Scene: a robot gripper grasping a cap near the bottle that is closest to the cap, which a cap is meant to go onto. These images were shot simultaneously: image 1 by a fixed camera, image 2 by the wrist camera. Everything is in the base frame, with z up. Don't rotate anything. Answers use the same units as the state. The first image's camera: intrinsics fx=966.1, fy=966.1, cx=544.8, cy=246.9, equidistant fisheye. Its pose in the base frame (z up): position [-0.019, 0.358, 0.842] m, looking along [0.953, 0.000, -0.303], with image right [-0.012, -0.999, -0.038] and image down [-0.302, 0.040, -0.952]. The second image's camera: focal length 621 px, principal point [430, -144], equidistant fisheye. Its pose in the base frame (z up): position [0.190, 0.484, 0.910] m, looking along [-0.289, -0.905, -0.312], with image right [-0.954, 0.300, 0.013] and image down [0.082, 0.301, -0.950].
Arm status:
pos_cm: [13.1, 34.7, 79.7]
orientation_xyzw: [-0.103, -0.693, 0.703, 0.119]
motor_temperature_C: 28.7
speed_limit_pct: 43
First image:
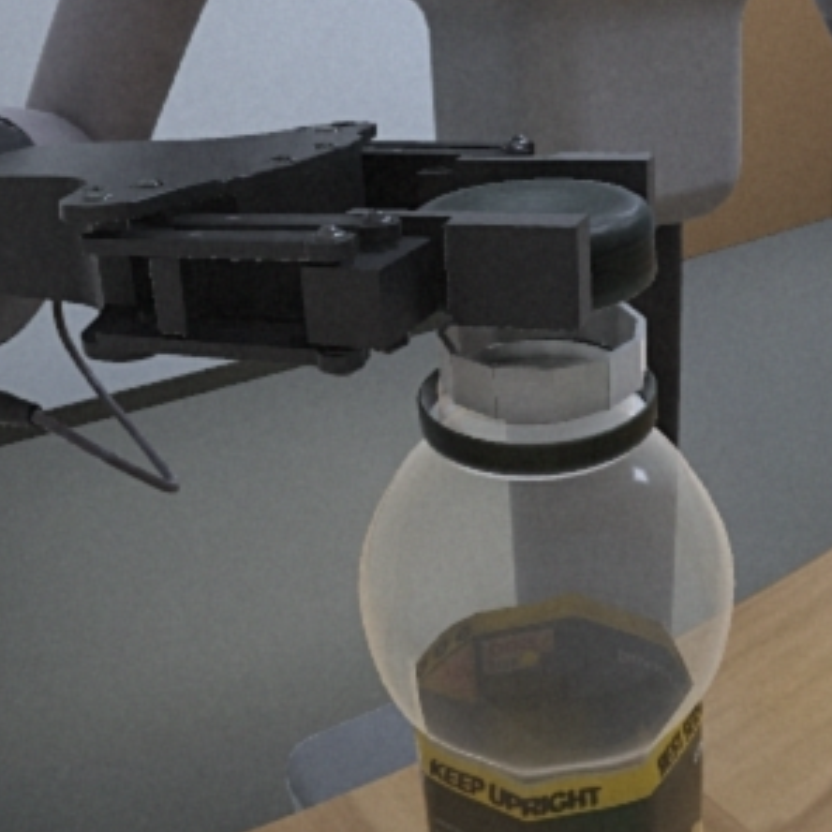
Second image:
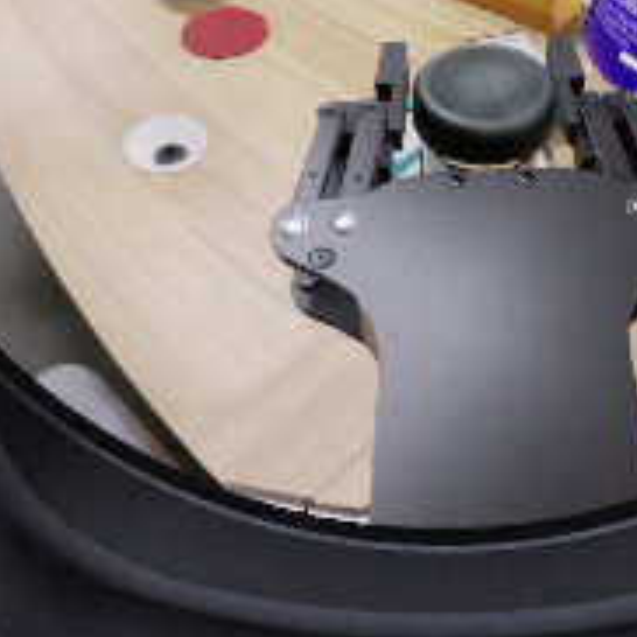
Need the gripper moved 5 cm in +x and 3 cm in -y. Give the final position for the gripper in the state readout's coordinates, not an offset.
[18.1, 31.7, 79.7]
